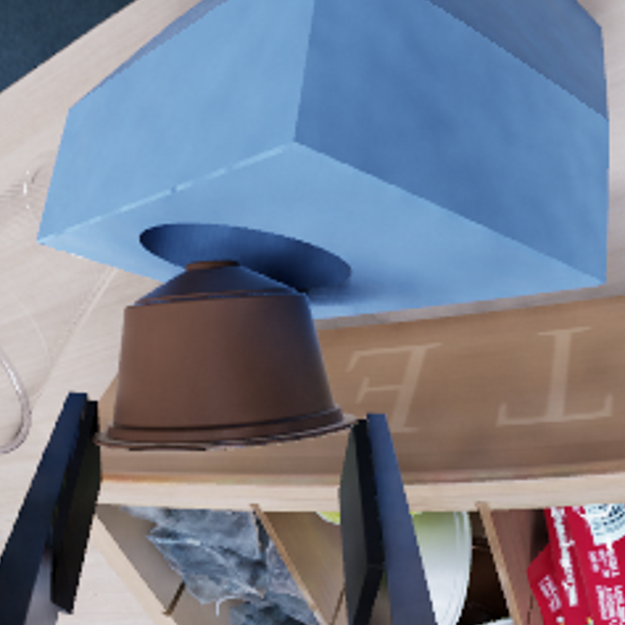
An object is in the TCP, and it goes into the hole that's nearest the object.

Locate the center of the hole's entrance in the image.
[244, 258]
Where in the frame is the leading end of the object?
[212, 262]
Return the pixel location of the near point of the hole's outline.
[252, 228]
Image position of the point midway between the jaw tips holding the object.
[224, 448]
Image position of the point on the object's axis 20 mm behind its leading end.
[219, 358]
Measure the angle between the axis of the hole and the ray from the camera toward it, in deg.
76
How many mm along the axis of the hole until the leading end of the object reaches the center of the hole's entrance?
2 mm
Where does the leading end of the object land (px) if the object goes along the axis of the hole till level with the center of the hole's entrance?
[214, 254]
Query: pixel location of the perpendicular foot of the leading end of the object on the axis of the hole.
[243, 266]
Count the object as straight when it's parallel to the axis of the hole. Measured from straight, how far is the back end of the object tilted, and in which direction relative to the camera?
9°, away from the camera
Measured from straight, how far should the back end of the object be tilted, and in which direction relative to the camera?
9°, toward the camera
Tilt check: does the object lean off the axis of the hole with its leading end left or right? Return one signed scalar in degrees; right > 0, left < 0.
-14
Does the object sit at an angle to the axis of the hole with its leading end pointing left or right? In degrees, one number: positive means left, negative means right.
+14
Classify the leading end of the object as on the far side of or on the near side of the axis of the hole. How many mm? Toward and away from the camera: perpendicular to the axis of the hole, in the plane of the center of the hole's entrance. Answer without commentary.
1 mm to the far side
